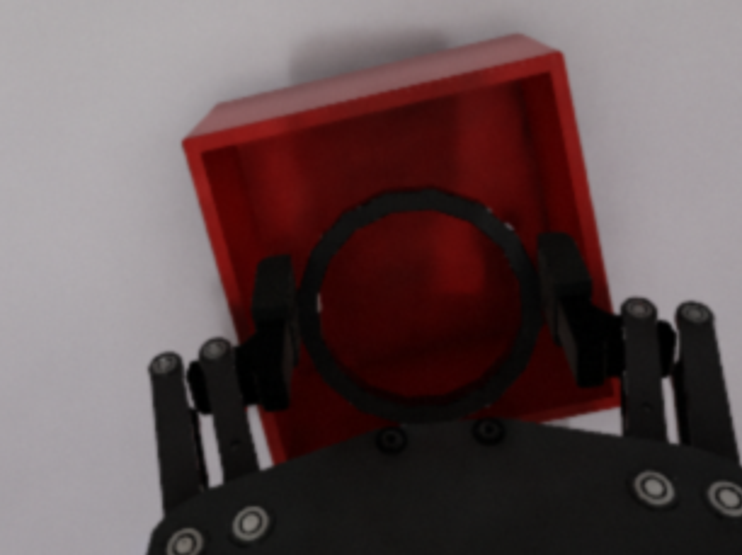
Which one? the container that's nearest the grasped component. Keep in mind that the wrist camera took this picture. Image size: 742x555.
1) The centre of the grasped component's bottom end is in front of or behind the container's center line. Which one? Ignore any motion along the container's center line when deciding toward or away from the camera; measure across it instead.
behind
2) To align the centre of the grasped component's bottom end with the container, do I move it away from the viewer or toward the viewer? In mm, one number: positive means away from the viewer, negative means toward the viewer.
-4.4
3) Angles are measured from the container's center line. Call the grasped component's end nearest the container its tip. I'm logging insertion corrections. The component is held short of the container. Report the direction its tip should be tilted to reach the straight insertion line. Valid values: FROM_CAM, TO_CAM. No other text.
TO_CAM
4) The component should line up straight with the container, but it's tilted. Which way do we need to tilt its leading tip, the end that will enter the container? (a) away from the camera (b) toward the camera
b
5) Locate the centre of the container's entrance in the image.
(412,277)
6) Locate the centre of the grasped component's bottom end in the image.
(418,301)
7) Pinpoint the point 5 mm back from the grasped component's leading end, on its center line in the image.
(419,309)
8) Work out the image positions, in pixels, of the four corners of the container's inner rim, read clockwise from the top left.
(198,151), (551,69), (615,397), (286,465)
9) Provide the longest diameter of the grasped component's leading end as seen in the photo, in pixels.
240 px
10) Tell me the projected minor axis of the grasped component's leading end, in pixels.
227 px
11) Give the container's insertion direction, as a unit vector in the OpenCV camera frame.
[0.02, -0.17, 0.98]
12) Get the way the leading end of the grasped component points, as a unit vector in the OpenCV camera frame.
[0.04, -0.10, 0.99]
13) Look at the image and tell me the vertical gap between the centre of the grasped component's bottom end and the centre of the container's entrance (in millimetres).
4.1 mm
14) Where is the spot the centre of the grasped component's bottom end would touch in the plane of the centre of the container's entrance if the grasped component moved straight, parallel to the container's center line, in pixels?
(416,293)
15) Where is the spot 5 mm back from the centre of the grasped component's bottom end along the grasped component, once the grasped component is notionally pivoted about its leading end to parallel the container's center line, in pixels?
(419,311)
